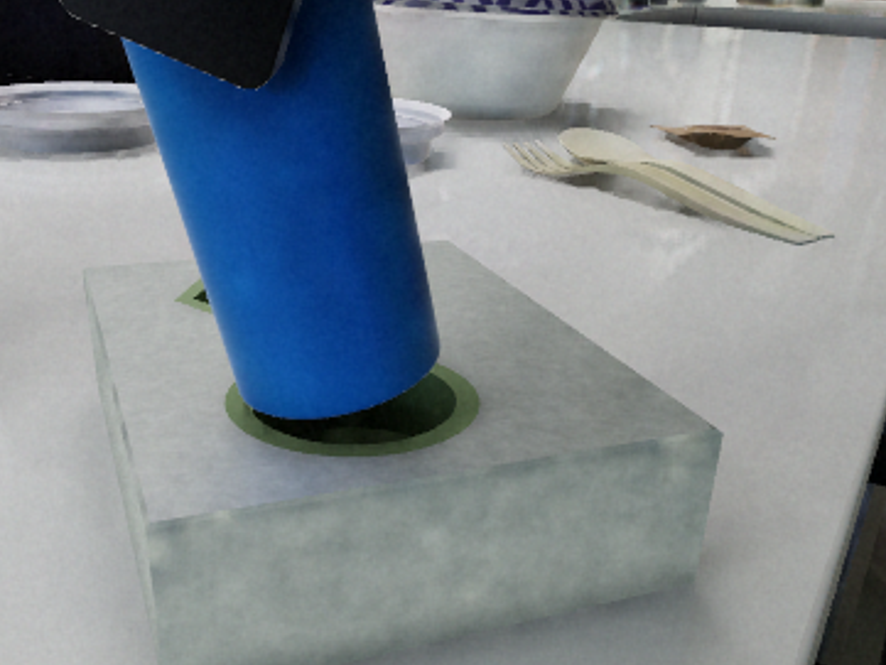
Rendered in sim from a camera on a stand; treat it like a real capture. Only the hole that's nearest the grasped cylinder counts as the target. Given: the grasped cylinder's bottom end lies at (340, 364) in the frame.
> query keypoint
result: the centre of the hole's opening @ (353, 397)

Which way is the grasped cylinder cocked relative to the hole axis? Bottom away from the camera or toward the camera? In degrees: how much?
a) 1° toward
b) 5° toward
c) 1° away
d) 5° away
d
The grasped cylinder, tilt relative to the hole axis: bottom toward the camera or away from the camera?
away
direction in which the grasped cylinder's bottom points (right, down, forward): [0.17, 0.83, 0.53]
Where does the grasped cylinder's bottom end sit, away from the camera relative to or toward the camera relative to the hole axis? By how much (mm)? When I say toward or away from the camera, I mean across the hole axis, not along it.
1 mm toward
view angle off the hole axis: 65°
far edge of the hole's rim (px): (352, 357)
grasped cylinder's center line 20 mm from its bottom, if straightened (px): (338, 226)
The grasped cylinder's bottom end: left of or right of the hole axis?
left
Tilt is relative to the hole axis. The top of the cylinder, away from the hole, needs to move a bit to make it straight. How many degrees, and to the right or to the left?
12° to the right
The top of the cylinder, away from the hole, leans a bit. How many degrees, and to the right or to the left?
12° to the left
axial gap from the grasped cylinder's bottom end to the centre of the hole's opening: 5 mm
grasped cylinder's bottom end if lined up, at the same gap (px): (353, 363)
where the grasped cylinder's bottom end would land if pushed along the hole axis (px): (340, 398)
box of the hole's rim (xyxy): [248, 357, 456, 444]
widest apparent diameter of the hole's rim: 207 px
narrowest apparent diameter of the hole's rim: 87 px
